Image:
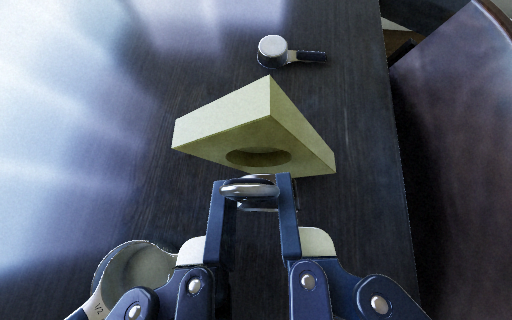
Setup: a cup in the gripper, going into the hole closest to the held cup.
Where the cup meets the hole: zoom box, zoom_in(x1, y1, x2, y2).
zoom_in(180, 120, 310, 250)
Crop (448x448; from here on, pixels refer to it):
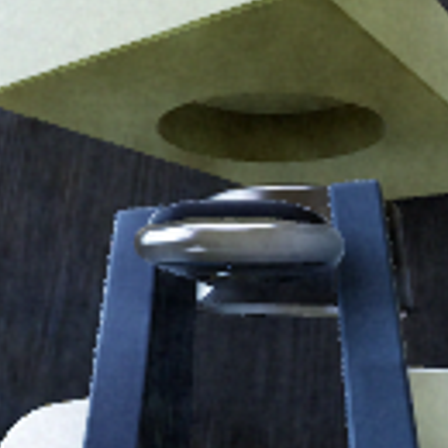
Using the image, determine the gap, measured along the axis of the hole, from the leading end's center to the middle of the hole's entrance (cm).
2.00
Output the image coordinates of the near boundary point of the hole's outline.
(269, 92)
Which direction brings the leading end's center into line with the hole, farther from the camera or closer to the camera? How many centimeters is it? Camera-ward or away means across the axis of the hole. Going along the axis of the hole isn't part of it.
Can't tell exactly from this view: somewhere between 1.40 cm closer and 0.00 cm. A closer look or another angle would help.
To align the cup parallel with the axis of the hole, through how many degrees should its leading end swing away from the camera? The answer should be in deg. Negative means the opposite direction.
-1
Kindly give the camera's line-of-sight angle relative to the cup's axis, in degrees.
78
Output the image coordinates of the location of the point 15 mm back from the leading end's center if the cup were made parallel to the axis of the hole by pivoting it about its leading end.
(292, 262)
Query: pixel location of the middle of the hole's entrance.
(271, 133)
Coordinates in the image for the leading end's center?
(291, 206)
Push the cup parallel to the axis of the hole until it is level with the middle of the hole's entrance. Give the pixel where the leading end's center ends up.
(291, 137)
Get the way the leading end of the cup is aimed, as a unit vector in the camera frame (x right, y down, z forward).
[0.02, -0.95, 0.31]
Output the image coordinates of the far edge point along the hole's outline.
(272, 162)
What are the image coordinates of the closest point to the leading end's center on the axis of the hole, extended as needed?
(270, 204)
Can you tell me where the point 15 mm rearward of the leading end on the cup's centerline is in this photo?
(291, 262)
